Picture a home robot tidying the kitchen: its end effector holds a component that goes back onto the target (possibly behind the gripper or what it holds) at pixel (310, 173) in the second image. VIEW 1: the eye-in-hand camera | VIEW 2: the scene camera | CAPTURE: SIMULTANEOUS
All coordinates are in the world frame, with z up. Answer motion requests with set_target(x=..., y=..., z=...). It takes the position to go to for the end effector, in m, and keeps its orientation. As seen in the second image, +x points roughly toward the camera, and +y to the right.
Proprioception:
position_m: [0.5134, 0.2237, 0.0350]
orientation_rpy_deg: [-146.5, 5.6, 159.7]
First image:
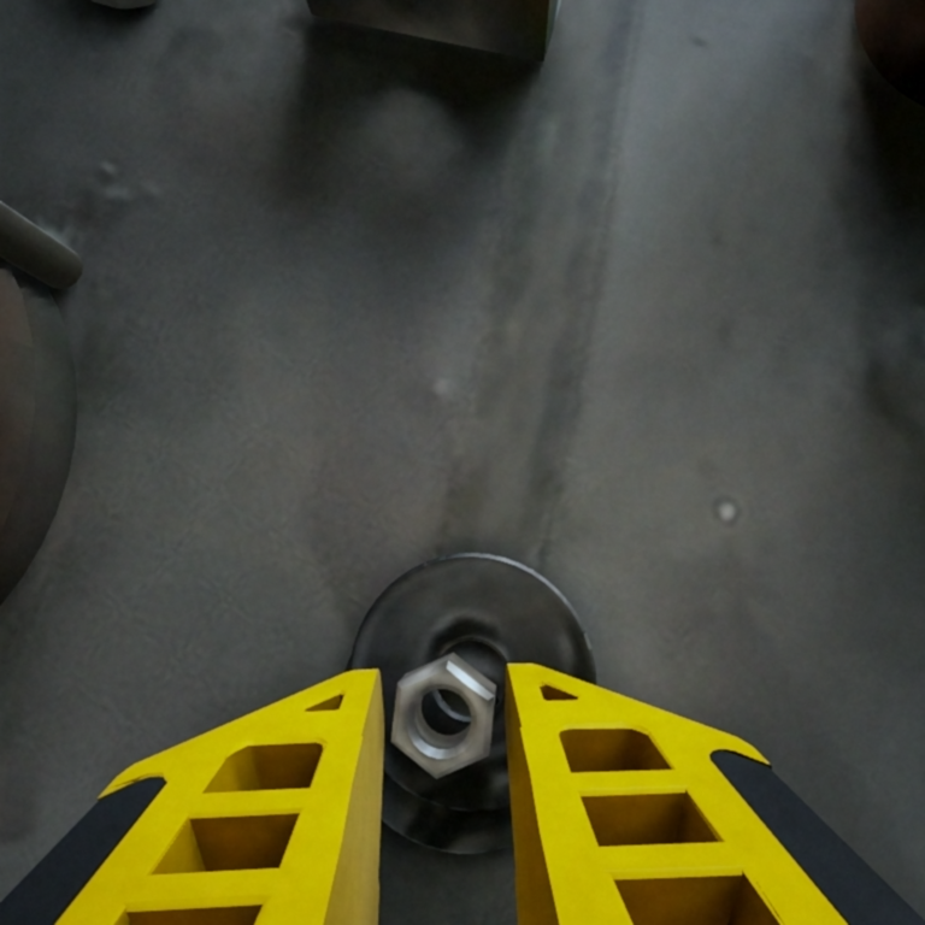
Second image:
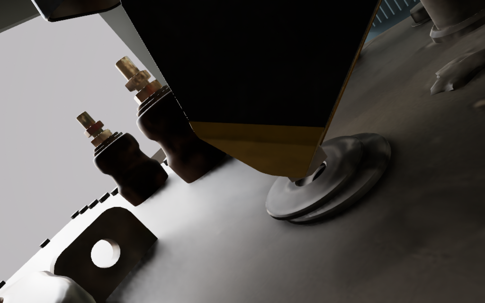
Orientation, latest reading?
[-146.5, 5.6, 159.7]

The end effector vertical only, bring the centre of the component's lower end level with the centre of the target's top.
set_target(x=0.5134, y=0.2237, z=0.0298)
